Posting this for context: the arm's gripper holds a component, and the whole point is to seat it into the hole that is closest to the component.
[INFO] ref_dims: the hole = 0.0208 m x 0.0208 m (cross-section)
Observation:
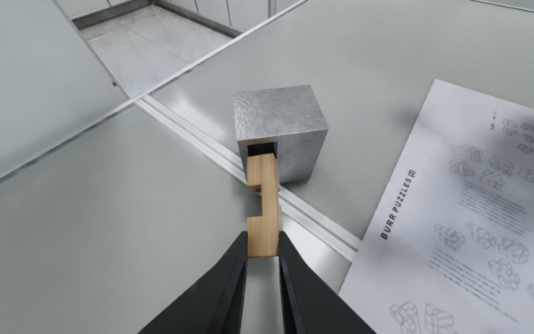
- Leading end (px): (263, 160)
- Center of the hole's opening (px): (262, 152)
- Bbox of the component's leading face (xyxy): [246, 152, 278, 167]
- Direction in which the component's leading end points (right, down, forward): [-0.04, -0.90, 0.43]
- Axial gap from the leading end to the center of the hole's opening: 2.9 mm
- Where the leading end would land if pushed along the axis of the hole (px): (262, 157)
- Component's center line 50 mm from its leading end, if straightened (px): (275, 232)
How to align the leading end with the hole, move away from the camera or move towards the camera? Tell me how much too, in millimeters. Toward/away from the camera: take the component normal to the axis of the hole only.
Towards, 5.2 mm
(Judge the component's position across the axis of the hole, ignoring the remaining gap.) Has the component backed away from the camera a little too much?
Yes
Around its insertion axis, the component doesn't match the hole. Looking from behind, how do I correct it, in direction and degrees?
Clockwise by 13°
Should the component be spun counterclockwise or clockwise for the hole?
Clockwise
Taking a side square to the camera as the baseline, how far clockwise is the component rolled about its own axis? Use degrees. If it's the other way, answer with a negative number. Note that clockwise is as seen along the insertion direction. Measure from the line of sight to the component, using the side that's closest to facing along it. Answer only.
-13
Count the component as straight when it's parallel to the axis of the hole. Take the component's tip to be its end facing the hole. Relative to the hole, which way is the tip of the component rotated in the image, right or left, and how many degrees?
Right, 7 degrees
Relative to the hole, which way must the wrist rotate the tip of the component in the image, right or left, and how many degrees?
Left, 7 degrees
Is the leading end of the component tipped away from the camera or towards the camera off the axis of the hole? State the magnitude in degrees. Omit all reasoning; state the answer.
Towards, 6 degrees
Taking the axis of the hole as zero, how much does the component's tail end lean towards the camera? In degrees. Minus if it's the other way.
-6
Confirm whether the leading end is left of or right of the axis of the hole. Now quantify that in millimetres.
Left, 0.5 mm
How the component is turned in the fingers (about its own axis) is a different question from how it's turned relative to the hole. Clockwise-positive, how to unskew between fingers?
+13°
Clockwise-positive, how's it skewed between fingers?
-13°
